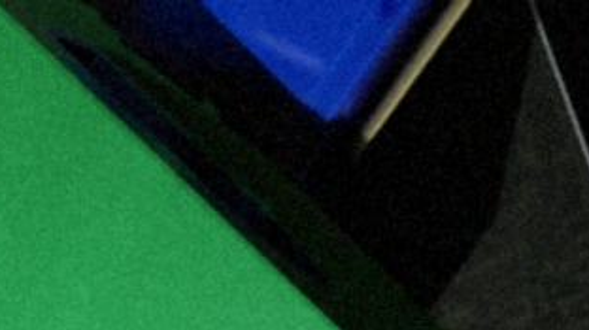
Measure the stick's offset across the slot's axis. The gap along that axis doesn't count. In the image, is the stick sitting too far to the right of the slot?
No

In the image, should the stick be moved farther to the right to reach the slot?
Yes

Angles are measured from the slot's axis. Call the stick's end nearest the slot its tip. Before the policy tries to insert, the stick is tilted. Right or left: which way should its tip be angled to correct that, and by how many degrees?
Left, 6 degrees

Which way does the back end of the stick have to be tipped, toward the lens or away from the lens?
Toward the lens

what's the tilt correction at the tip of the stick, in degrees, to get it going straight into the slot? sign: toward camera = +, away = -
-4°

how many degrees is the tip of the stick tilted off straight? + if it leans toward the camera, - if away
+4°

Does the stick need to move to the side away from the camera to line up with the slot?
No
